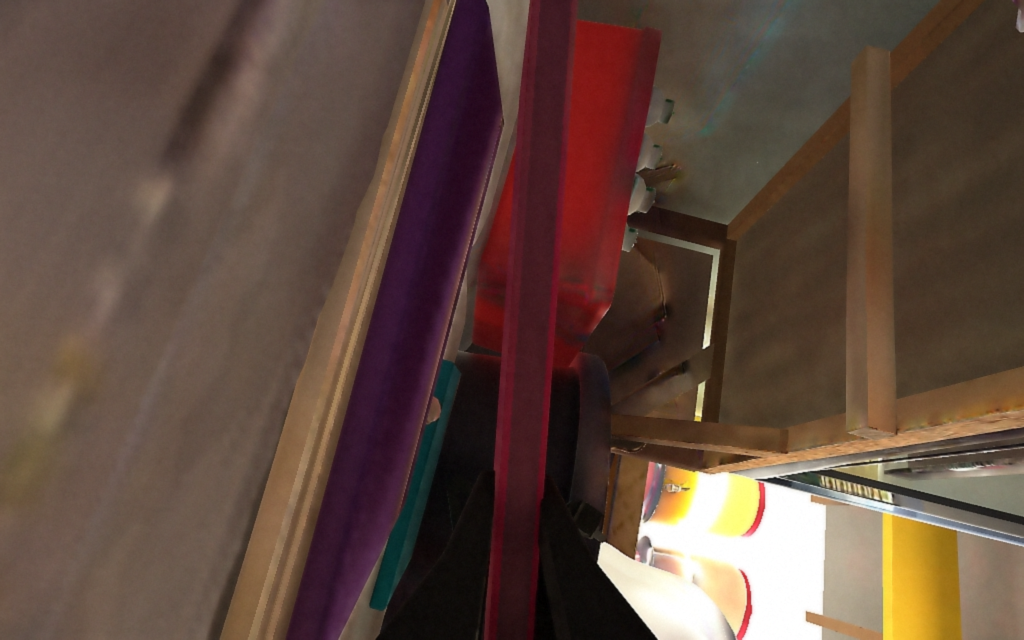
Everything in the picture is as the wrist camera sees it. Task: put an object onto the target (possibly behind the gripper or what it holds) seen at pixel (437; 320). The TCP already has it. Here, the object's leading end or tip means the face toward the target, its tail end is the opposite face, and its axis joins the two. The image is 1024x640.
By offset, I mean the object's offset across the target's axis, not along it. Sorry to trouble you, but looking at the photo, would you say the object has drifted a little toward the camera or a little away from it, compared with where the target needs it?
toward
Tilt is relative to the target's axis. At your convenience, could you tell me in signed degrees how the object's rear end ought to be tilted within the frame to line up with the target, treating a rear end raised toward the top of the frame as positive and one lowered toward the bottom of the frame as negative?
-10°
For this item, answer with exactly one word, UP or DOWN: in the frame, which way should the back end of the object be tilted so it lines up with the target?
DOWN
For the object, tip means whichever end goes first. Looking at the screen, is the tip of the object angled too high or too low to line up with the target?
Too low
